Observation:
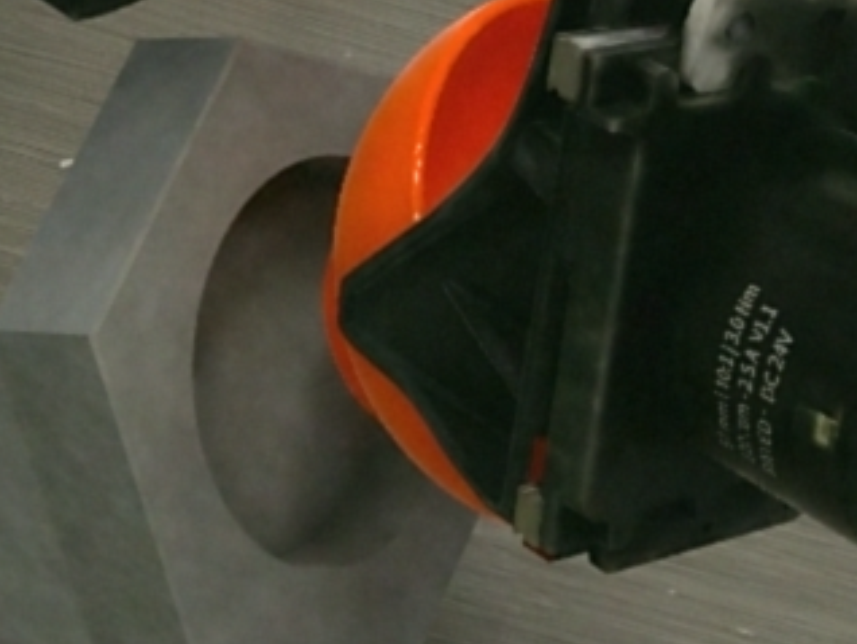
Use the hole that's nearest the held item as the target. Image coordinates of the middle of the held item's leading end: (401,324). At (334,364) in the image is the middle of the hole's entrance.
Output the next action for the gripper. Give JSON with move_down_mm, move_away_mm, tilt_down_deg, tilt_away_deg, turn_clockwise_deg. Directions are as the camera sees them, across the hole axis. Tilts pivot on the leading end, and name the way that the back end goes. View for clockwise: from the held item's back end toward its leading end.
{"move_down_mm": 9.2, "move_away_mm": -13.8, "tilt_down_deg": 14, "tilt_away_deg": 3, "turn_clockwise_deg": 0}
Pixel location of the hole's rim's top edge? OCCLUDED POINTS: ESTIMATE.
(343,155)
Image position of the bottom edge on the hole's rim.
(325,570)
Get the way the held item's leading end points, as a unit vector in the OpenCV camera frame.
[-0.76, 0.12, 0.64]
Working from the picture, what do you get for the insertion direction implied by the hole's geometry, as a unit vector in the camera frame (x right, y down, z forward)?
[-0.80, -0.11, 0.58]
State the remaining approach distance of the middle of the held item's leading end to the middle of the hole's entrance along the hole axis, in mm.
6.2 mm
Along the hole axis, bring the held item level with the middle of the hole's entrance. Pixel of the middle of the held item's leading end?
(378,322)
